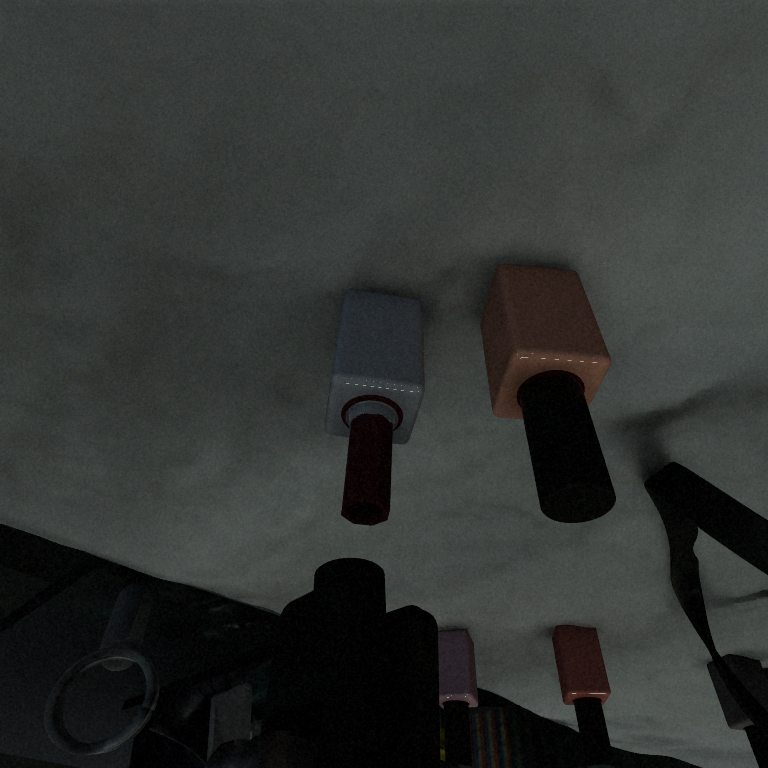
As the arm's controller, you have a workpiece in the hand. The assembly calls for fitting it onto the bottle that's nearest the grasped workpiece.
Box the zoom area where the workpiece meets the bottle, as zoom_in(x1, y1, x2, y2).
zoom_in(280, 480, 410, 610)
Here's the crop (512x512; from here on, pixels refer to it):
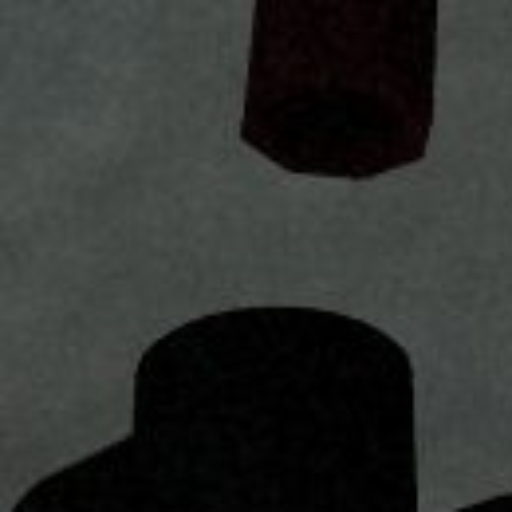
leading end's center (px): (274, 373)
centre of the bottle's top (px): (337, 129)
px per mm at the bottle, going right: 15.6
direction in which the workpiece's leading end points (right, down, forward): [-0.04, -0.69, 0.73]
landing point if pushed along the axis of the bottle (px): (292, 168)
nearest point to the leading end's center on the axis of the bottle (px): (322, 337)
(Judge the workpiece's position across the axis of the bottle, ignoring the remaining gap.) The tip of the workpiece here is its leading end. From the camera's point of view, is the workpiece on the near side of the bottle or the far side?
The far side.
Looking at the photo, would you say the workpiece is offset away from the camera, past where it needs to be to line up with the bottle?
Yes
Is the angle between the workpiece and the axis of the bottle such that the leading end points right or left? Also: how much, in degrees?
4 deg left
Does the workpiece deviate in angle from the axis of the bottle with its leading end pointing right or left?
left
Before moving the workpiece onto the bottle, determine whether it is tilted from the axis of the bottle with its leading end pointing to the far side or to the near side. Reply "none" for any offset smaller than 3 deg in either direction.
none
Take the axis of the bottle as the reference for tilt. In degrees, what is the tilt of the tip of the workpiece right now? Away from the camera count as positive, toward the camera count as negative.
+2°
